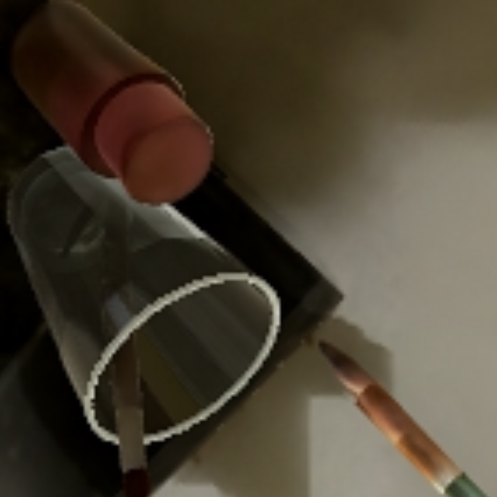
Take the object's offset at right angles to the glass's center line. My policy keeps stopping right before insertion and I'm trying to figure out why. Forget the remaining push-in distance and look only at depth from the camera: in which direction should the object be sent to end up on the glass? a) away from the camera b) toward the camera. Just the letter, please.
a
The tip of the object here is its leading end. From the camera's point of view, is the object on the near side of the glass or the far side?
The near side.
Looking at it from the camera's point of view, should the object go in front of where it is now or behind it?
behind
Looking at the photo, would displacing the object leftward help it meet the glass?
Yes
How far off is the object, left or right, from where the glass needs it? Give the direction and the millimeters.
32.0 mm right
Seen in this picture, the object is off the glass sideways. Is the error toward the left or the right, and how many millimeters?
Toward the right, 32.0 mm
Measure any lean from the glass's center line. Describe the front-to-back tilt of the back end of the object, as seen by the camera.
Leaning toward the camera
